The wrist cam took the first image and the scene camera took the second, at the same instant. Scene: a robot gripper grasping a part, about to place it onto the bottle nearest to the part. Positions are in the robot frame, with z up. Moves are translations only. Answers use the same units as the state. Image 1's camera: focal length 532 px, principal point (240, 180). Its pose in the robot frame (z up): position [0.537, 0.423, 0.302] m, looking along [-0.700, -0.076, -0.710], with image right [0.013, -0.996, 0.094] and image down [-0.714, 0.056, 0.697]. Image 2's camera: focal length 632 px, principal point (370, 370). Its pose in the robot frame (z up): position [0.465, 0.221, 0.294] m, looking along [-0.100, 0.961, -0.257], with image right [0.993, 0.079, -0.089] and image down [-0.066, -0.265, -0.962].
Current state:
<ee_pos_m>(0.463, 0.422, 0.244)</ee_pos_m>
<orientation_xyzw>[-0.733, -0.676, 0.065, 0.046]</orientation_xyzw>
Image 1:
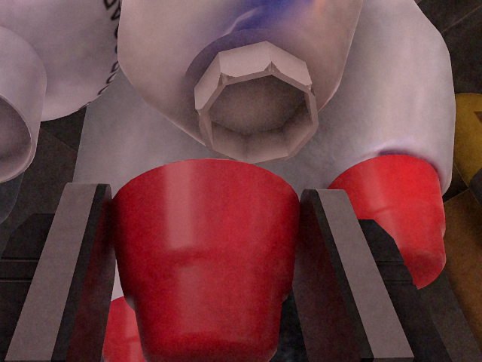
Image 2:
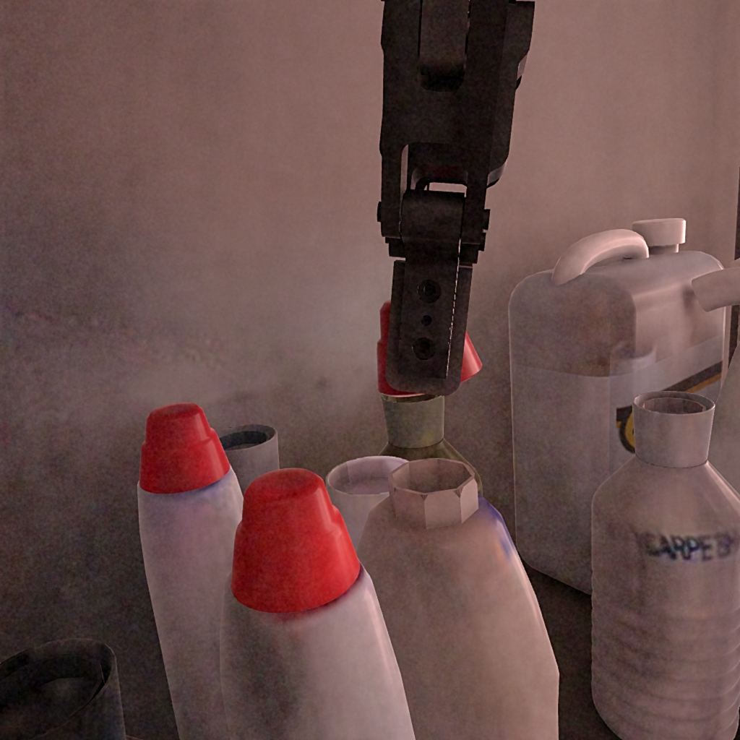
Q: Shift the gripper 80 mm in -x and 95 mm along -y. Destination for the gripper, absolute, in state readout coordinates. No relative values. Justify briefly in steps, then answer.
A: Now at (0.463, 0.422, 0.244)
Move by (-0.080, -0.095, 0.000)
x: 0.463 - 0.080 = 0.383
y: 0.422 - 0.095 = 0.327
z: 0.244 + 0.000 = 0.244
Answer: (0.383, 0.327, 0.244)

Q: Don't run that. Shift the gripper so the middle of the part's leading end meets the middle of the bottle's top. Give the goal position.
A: (0.461, 0.409, 0.216)

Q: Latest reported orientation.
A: [-0.733, -0.676, 0.065, 0.046]
